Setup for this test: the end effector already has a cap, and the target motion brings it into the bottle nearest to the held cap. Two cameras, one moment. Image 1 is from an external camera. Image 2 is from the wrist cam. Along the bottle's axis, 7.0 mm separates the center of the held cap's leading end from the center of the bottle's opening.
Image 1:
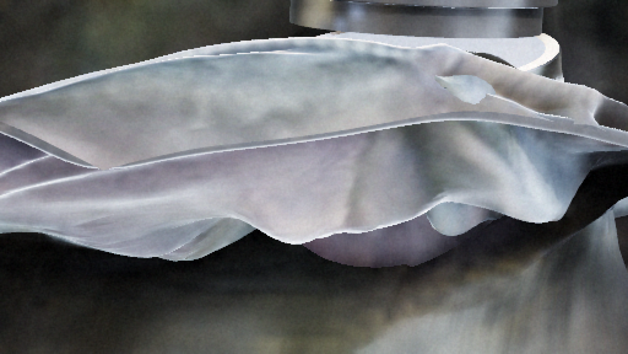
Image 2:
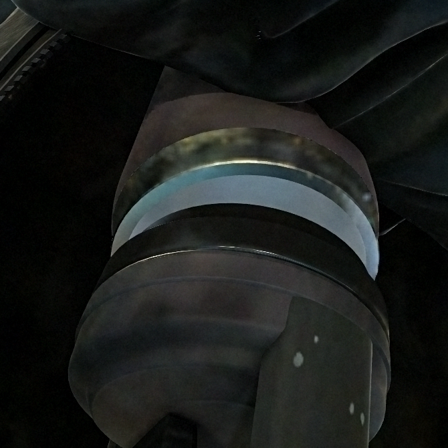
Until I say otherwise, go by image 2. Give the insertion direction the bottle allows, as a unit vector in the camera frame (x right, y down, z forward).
[-0.09, -0.57, 0.81]

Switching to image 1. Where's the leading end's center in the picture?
(415, 26)

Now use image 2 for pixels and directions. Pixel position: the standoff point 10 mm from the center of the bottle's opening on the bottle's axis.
(247, 298)

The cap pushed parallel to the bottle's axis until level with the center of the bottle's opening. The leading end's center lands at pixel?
(249, 274)

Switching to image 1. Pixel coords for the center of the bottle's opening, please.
(418, 52)

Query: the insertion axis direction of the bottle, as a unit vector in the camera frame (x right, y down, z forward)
[0.06, 0.95, 0.30]

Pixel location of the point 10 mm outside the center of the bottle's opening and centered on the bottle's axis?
(416, 16)

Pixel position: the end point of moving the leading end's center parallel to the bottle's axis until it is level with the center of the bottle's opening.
(416, 51)

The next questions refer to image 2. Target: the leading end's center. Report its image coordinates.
(249, 292)

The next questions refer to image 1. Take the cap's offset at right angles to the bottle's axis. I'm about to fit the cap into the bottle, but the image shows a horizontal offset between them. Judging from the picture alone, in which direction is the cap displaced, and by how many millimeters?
Left, 0.6 mm.

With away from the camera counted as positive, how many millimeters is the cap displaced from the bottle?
0.7 mm

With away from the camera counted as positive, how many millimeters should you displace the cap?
-0.7 mm

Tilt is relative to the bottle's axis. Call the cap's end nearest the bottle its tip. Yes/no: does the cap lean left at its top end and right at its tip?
no

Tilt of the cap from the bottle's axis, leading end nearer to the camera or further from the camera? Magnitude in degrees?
8.5° nearer

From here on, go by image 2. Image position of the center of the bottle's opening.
(248, 272)
